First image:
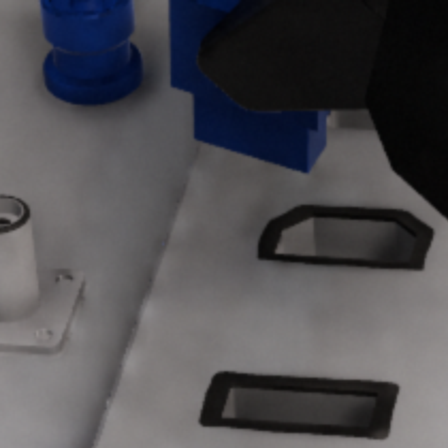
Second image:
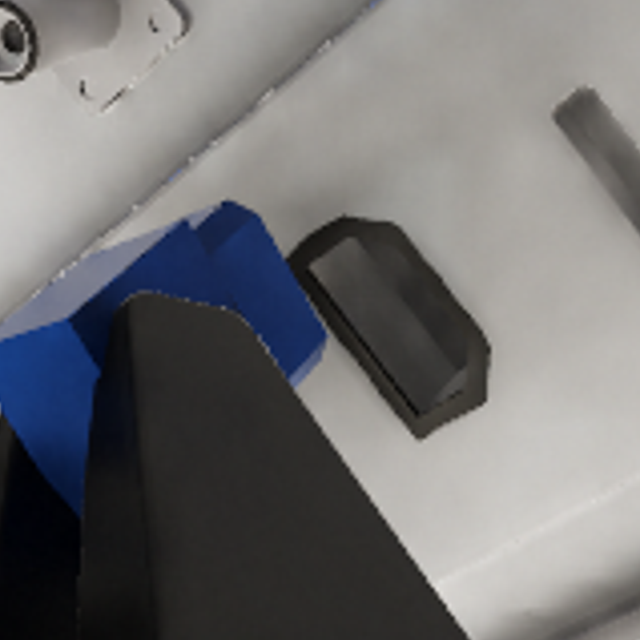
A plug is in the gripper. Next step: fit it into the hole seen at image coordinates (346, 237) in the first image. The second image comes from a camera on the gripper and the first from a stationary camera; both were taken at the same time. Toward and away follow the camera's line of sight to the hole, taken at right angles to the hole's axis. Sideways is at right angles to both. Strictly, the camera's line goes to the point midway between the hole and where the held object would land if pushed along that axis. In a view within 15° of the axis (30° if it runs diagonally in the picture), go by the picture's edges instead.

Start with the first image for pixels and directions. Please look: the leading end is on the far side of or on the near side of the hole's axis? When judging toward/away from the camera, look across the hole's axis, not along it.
far side
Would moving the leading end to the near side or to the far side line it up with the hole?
near side
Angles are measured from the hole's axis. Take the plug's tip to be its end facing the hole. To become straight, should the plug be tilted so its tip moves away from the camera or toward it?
It should be tilted so its tip moves toward the camera.
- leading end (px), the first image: (263, 137)
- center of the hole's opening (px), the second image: (393, 320)
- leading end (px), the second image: (258, 286)
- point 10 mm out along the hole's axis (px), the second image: (350, 362)
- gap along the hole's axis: 15 mm
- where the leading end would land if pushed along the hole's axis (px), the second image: (332, 229)
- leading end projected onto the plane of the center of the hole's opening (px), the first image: (269, 229)
